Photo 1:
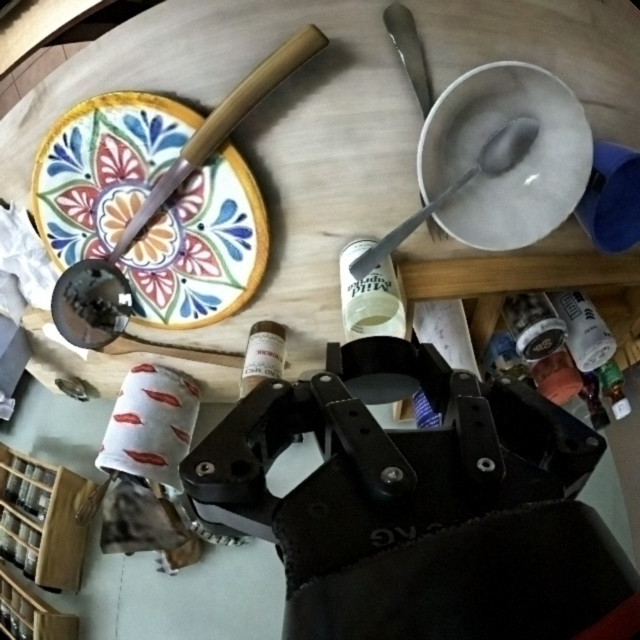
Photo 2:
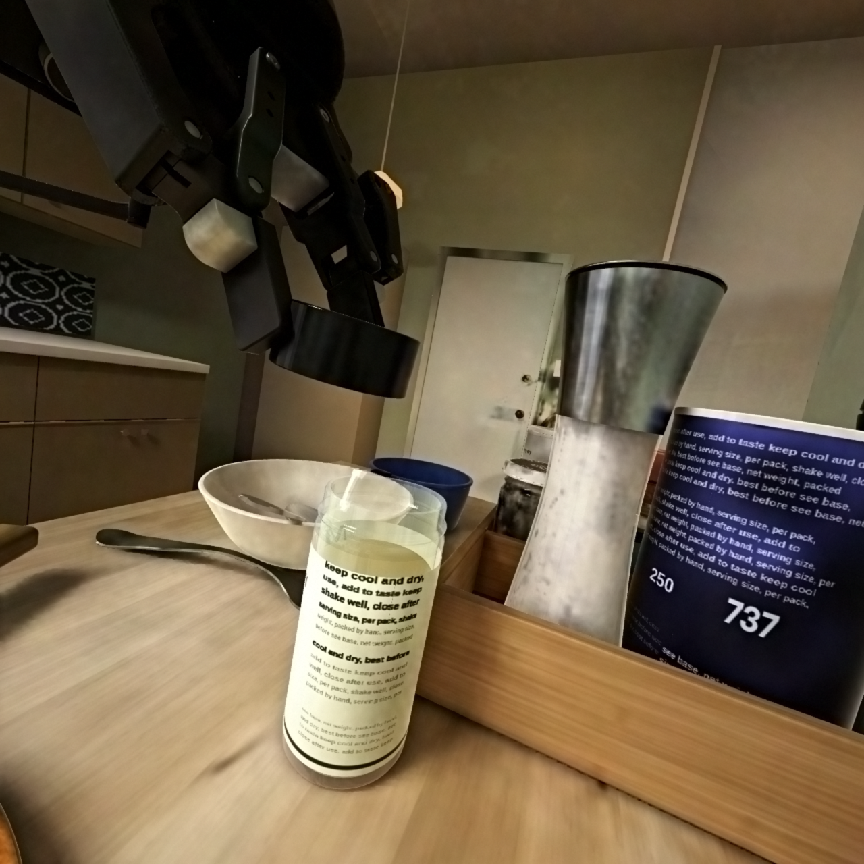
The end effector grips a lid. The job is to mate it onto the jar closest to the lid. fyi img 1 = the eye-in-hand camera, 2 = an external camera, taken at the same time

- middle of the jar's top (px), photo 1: (376, 334)
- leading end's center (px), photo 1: (375, 357)
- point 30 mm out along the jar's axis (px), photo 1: (380, 369)
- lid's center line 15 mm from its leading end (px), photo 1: (377, 381)
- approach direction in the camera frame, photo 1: [0.02, -0.74, 0.67]
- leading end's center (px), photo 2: (340, 377)
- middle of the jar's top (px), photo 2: (387, 492)
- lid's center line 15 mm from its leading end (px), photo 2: (350, 337)
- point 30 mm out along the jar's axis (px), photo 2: (402, 410)
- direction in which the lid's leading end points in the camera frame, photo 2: [-0.30, 0.94, 0.18]
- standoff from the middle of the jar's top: 3.7 cm
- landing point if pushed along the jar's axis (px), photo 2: (324, 476)
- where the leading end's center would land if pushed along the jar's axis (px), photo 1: (369, 311)

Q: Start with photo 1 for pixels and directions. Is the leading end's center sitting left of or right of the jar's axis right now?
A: left

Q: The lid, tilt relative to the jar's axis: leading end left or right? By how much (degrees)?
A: 2° right

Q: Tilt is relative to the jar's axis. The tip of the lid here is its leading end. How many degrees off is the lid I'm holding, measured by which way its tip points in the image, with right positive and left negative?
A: 2°

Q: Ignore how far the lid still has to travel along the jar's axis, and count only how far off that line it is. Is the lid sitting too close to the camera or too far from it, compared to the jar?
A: Too close

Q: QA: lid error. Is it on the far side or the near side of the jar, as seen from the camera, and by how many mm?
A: Near side, 25 mm

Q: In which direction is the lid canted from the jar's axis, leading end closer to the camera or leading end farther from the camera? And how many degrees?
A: 7° closer

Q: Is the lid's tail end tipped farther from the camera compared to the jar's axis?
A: yes

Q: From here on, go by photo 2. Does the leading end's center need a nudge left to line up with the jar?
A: no

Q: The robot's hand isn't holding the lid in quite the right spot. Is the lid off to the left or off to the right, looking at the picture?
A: It's off to the left.
